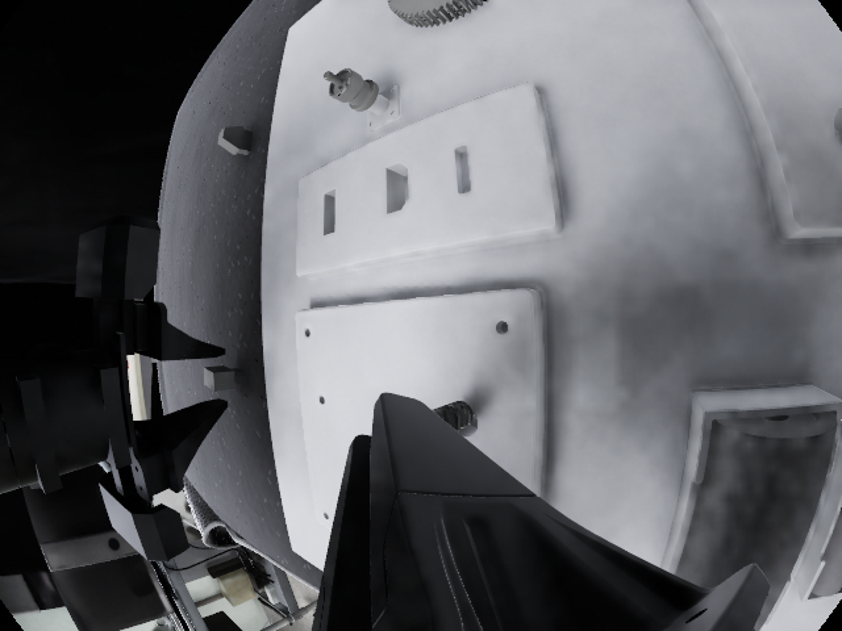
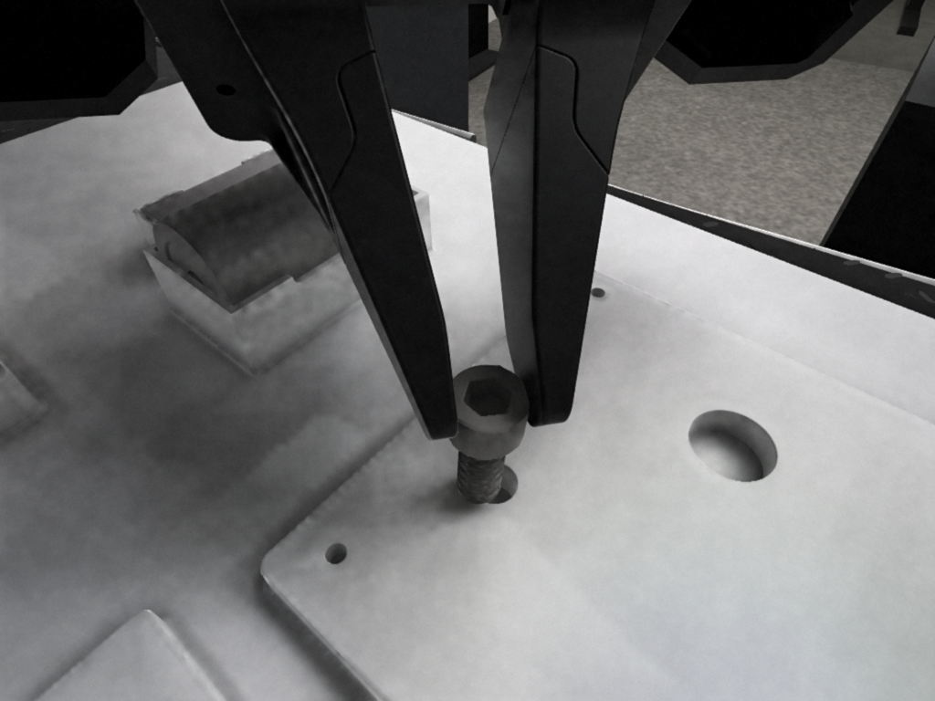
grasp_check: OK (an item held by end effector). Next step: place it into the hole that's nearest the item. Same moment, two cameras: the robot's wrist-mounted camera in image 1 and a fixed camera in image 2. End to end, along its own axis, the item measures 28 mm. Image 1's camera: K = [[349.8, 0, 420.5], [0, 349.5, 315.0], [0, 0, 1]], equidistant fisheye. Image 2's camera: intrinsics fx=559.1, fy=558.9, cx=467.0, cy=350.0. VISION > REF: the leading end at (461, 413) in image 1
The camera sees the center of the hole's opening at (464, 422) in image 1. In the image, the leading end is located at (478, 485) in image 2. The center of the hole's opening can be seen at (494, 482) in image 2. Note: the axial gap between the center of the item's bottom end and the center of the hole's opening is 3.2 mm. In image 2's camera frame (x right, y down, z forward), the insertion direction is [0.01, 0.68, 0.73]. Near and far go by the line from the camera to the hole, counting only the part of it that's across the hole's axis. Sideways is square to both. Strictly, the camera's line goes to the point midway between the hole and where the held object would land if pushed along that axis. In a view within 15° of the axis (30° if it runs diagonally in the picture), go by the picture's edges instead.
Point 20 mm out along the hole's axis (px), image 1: (427, 442)
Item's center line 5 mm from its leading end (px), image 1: (452, 417)
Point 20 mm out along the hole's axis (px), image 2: (497, 421)
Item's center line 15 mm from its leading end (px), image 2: (482, 443)
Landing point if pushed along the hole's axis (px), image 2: (478, 493)
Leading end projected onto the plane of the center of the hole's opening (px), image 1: (466, 411)
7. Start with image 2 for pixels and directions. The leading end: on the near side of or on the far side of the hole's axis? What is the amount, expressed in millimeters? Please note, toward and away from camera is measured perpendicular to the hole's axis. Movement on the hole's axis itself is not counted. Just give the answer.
2.6 mm to the near side
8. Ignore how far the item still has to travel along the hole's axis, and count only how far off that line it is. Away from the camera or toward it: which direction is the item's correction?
Away from the camera.
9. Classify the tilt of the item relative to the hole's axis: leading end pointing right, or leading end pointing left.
Left
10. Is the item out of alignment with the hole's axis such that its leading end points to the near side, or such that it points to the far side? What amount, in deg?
2 degrees to the far side
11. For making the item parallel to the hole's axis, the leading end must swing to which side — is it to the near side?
Yes
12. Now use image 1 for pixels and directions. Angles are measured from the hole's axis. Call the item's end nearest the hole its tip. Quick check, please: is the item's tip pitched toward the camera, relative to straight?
Yes
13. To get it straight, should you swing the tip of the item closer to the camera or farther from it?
farther
